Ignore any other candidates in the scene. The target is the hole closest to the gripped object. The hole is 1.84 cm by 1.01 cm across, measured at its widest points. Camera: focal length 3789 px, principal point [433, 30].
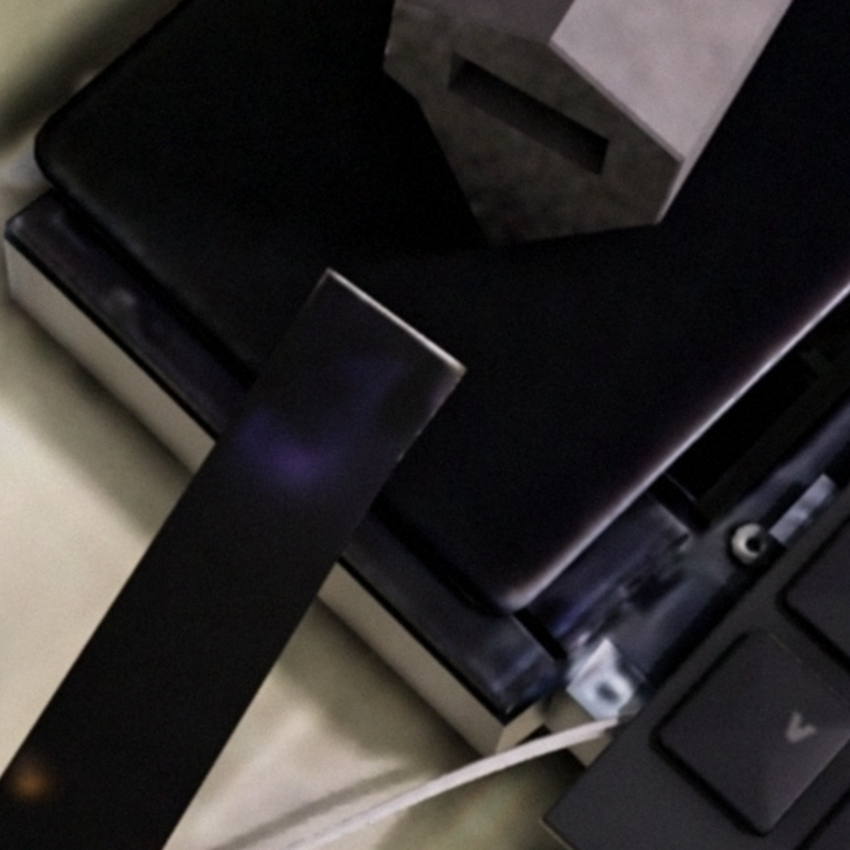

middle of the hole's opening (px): [527, 114]
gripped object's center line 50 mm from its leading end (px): [117, 762]
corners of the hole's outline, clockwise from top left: [452, 50], [612, 141], [599, 177], [444, 88]
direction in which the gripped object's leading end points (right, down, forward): [0.51, -0.79, 0.34]
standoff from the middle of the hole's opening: 26.1 mm
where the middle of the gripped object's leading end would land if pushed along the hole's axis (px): [526, 112]
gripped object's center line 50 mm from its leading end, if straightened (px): [121, 762]
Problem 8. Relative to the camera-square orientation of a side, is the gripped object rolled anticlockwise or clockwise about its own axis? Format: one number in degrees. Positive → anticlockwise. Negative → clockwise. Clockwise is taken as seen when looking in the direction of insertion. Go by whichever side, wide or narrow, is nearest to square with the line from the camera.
-2
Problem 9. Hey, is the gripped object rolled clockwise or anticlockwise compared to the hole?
clockwise
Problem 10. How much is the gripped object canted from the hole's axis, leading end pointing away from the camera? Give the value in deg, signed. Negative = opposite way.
-1
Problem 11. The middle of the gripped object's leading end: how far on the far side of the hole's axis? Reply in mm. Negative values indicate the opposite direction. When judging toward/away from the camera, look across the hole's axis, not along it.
-0.2
